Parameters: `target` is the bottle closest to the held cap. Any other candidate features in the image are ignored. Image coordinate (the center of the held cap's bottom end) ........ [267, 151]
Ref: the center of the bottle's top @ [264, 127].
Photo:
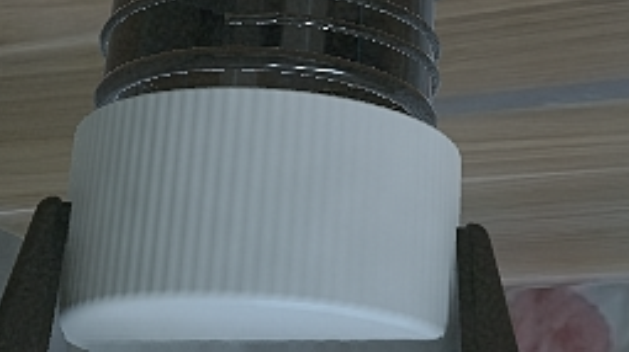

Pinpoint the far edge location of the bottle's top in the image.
[260, 177]
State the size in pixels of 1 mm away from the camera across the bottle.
3.3
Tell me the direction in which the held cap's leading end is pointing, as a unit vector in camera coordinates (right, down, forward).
[0.05, -0.89, 0.44]
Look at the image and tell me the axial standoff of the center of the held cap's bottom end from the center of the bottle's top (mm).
1.8 mm
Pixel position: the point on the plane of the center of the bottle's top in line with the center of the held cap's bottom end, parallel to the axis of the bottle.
[269, 134]
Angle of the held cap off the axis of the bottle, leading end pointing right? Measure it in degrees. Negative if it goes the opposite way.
0
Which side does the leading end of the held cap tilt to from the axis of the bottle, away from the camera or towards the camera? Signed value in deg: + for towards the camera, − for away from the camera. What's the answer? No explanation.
0
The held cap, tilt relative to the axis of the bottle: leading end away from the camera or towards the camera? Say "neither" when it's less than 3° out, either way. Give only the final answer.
neither
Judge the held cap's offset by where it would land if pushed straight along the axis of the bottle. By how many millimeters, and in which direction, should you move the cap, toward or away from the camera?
2.1 mm toward the camera
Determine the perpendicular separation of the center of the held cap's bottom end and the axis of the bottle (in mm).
2.1 mm
